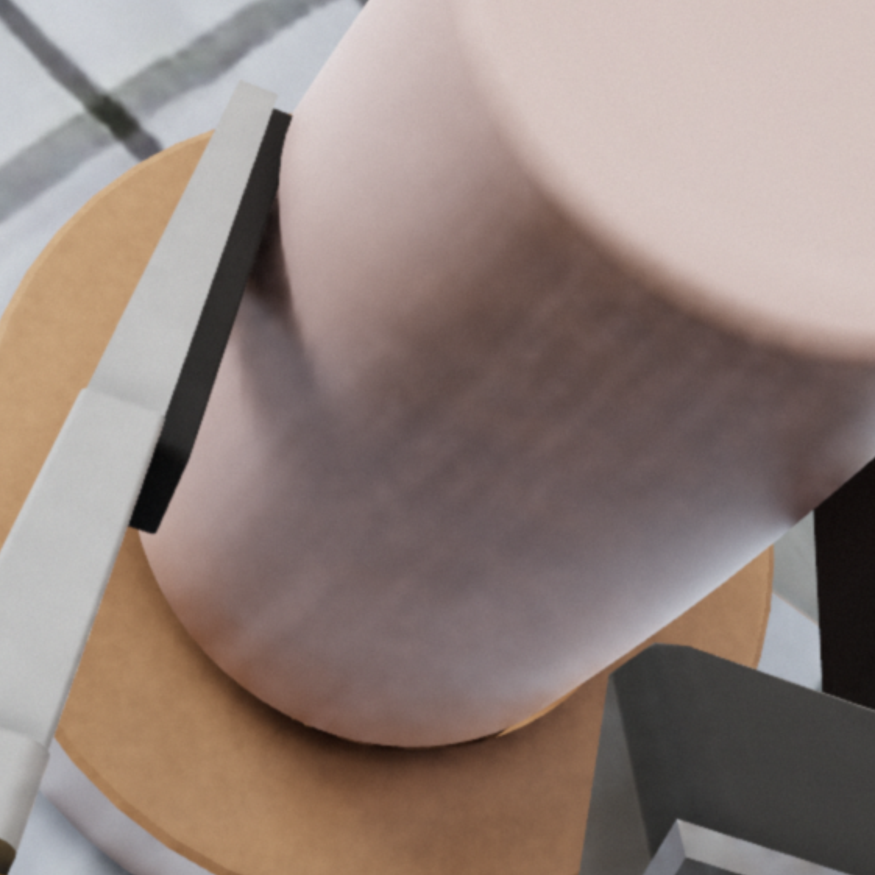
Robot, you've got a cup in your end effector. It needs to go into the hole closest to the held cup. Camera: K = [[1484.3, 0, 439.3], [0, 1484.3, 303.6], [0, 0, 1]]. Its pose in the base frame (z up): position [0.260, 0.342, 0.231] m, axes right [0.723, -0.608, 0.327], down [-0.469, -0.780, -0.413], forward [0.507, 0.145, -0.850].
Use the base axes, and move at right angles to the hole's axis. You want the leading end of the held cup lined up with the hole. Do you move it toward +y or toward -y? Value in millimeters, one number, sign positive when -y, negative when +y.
0
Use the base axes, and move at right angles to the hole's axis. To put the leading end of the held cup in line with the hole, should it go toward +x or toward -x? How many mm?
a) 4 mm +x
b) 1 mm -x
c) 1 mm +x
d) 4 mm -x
a
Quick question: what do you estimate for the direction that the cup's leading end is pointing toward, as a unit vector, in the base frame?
[-0.01, -0.02, -1.00]
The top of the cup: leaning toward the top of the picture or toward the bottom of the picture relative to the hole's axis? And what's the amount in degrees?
Up, 1°
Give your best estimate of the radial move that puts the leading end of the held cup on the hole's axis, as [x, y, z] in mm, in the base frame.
[4.1, 0.4, 0.0]
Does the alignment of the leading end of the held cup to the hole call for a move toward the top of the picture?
Yes
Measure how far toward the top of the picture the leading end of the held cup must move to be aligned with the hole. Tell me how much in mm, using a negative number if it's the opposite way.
3
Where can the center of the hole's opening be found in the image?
(405, 469)
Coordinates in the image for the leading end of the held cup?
(398, 473)
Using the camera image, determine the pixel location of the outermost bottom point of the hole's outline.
(402, 749)
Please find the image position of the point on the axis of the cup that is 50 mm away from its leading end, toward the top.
(530, 325)
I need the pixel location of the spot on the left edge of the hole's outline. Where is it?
(132, 437)
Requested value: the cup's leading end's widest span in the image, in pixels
537 px
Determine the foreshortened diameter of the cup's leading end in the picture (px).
482 px
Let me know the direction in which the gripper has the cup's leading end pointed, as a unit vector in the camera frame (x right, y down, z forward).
[-0.32, 0.43, 0.84]
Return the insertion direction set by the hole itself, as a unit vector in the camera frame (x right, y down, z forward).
[-0.33, 0.41, 0.85]
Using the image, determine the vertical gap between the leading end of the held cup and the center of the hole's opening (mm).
6 mm
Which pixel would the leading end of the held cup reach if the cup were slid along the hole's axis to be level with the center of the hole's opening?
(386, 486)
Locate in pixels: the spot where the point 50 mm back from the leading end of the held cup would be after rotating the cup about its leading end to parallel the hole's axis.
(533, 333)
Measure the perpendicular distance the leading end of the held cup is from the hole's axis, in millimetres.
4 mm
